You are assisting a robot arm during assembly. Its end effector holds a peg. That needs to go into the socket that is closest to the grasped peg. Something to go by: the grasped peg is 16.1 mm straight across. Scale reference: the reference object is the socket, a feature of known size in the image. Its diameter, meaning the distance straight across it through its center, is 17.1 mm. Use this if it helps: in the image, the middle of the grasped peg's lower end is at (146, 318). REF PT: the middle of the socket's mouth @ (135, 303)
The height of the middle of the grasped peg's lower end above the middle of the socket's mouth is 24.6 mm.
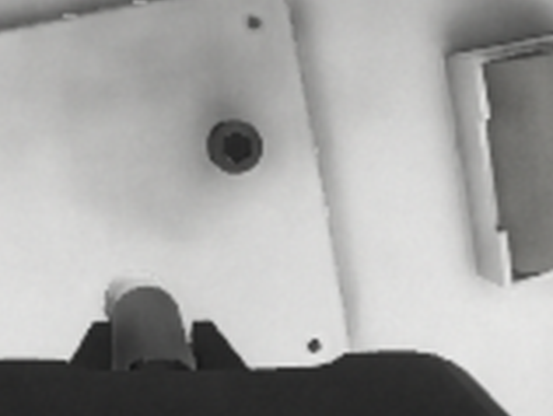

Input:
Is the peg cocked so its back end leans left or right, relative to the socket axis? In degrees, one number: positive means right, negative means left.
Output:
0

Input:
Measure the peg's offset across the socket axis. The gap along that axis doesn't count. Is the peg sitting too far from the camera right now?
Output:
No

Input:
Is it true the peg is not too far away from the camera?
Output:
Yes

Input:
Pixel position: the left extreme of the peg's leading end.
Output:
(112, 322)

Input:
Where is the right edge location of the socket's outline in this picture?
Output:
(168, 299)

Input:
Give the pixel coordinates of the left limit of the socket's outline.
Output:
(103, 306)

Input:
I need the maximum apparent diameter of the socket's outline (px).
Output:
65

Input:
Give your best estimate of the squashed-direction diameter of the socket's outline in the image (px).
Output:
61

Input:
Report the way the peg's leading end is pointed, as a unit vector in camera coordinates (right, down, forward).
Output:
[-0.10, -0.06, 0.99]

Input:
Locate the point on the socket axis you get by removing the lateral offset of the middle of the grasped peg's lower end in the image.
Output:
(139, 331)

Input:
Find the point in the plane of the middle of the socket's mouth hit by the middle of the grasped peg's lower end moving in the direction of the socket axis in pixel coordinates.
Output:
(142, 291)
